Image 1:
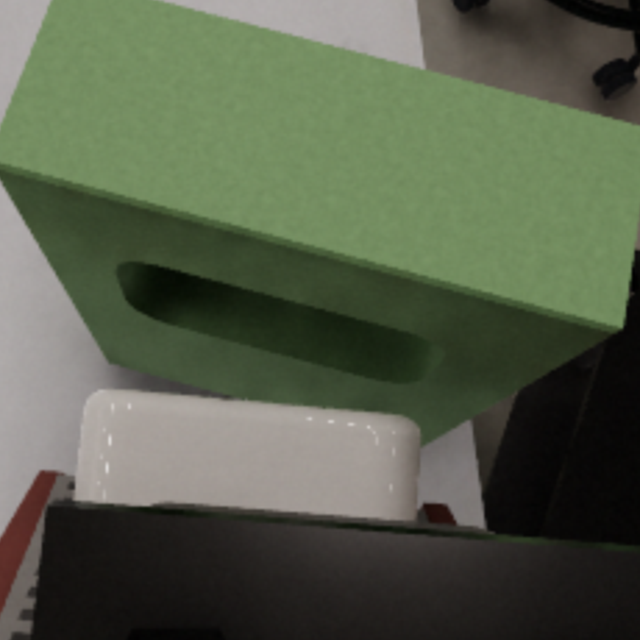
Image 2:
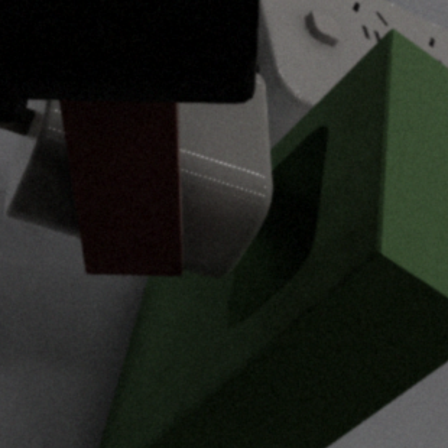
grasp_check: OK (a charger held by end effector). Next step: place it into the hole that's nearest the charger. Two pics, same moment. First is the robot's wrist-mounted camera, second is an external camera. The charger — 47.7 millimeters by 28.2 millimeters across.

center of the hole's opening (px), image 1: [275, 328]
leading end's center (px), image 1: [256, 401]
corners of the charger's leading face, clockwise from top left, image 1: [77, 386], [117, 388], [401, 414], [429, 418]
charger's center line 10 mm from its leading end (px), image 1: [249, 470]
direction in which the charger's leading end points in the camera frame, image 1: [0.09, -0.99, 0.11]
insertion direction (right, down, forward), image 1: [0.25, -0.92, 0.29]
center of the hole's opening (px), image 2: [278, 222]
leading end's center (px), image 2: [246, 175]
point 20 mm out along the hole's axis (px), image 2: [206, 175]
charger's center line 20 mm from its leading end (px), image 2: [161, 147]
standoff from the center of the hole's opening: 13.4 mm
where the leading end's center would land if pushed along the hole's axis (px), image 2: [294, 207]
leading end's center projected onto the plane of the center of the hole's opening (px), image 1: [279, 317]

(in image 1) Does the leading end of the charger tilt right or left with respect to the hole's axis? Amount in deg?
10 degrees left

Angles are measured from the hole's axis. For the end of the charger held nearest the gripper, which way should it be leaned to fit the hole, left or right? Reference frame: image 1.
left

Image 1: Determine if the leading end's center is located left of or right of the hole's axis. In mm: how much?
0.1 mm right

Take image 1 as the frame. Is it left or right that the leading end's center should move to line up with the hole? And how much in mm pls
0.1 mm left

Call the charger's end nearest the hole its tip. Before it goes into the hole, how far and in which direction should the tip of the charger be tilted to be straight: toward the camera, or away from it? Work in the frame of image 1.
11° away from the camera

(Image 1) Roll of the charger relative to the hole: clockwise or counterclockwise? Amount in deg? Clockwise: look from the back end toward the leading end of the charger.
2 degrees counterclockwise

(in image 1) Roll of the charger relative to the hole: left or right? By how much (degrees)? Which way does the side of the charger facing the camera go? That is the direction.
2 degrees left

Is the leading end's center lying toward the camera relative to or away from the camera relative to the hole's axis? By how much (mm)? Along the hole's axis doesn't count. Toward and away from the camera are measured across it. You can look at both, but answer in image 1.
6.3 mm toward

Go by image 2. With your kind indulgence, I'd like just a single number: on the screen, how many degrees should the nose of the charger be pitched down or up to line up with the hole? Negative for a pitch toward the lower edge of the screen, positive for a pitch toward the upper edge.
-15°

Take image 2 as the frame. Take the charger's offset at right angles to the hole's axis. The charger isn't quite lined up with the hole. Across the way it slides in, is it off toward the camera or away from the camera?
toward
